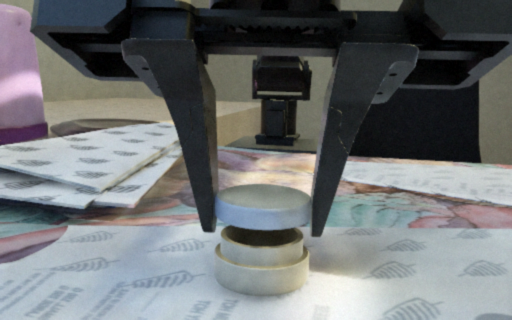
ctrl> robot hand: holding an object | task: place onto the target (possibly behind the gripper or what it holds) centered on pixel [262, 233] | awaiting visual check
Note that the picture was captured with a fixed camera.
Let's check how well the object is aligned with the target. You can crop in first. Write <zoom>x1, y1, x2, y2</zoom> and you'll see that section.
<zoom>180, 150, 310, 280</zoom>
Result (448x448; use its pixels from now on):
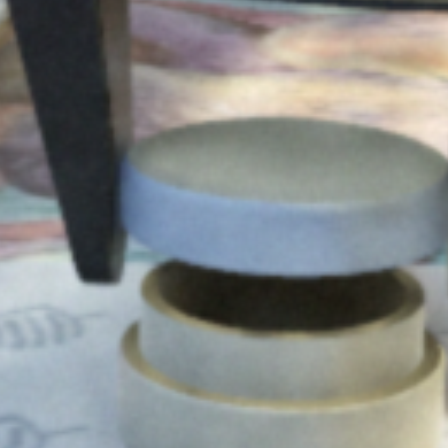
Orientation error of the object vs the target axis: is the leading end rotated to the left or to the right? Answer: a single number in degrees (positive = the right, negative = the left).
0
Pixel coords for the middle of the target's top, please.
(282, 287)
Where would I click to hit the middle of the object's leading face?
(285, 222)
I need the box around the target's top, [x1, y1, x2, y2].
[139, 244, 424, 339]
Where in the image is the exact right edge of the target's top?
(425, 292)
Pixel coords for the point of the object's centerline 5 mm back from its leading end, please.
(287, 182)
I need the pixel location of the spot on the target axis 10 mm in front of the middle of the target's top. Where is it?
(284, 206)
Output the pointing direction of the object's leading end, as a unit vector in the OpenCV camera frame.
[-0.03, 0.98, 0.18]
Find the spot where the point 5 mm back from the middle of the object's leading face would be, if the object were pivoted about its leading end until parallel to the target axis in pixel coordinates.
(287, 181)
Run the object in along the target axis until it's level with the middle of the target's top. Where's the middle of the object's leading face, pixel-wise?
(284, 279)
